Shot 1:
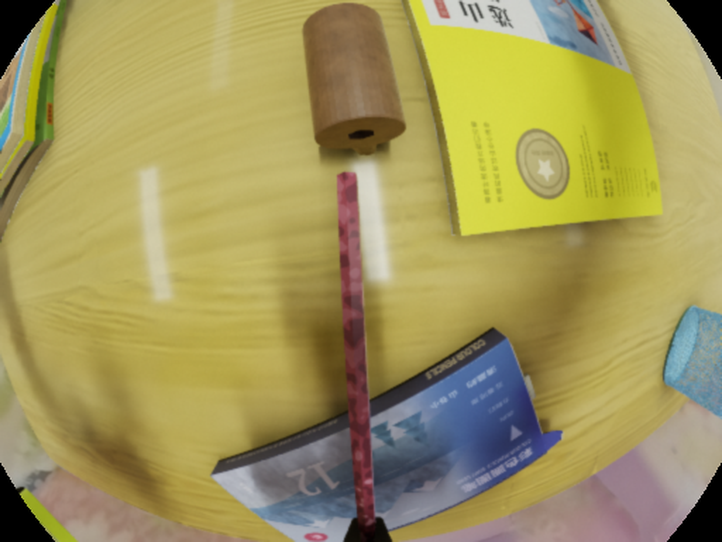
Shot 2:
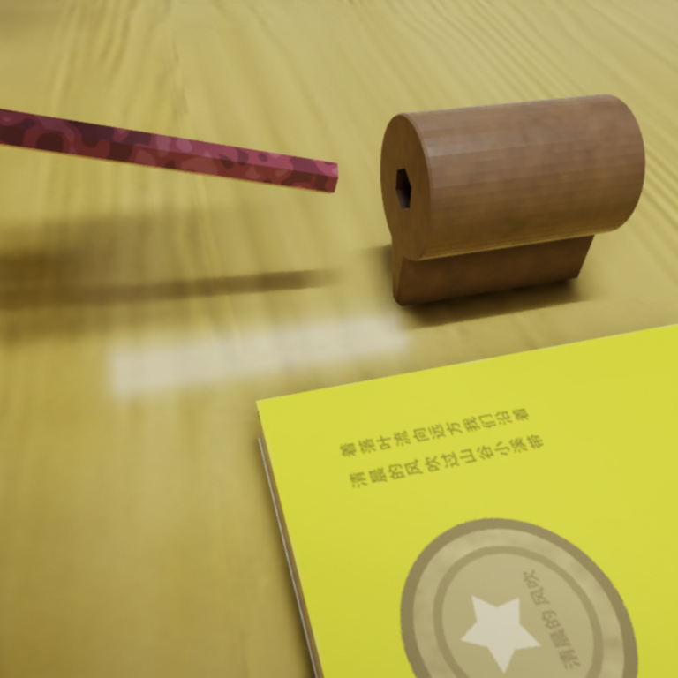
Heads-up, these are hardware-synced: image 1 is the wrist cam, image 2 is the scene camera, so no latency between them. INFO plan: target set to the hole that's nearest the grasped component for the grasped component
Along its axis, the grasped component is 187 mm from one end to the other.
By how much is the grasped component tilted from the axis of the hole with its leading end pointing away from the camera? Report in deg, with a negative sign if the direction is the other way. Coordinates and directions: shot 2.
3

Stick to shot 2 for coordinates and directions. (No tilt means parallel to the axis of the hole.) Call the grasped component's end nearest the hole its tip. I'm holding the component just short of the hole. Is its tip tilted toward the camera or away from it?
Away from the camera.

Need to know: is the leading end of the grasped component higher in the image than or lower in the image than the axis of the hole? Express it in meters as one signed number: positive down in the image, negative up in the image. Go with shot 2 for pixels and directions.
-0.0039

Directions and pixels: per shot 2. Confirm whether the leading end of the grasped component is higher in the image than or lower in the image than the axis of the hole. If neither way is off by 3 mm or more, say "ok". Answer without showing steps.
higher

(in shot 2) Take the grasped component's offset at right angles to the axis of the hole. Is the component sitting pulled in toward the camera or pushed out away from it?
Pushed out away from the camera, 5.2 mm.

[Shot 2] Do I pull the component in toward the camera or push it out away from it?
Pull it in toward the camera, 5.2 mm.

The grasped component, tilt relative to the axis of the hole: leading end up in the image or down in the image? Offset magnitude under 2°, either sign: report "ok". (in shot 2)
down

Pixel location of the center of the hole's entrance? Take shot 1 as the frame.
(360, 134)

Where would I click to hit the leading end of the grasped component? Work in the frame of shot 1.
(347, 176)

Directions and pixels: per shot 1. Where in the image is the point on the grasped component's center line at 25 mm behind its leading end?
(350, 251)

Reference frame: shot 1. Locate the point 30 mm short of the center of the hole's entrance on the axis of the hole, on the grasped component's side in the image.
(374, 221)

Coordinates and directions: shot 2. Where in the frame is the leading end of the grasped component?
(333, 178)

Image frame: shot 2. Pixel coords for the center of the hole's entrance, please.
(403, 189)

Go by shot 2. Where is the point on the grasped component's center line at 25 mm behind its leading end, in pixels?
(217, 161)

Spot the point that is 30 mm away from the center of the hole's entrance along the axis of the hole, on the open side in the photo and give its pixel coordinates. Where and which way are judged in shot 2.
(265, 205)

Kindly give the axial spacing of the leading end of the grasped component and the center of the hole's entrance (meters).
0.0138

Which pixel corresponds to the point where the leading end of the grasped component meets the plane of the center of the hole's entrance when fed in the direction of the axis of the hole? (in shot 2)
(393, 171)

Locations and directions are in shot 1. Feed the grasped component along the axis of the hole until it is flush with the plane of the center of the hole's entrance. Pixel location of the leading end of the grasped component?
(341, 137)

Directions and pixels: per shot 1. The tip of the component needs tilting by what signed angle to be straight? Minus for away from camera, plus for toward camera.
+14°

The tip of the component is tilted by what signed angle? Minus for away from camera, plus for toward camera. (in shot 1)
-14°
